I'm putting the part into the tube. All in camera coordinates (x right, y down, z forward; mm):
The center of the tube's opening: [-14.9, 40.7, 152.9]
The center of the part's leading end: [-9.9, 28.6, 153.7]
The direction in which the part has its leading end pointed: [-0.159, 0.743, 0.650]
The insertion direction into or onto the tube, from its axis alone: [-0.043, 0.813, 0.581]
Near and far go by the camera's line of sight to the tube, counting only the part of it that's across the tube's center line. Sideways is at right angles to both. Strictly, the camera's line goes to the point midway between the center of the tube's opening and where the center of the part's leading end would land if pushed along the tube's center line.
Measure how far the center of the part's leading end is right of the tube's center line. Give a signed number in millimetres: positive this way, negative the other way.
5.1
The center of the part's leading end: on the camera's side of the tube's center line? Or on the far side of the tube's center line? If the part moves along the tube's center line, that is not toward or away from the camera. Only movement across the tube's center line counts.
far side
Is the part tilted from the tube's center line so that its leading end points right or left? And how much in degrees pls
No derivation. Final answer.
6° left
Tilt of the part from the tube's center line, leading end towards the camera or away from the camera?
away
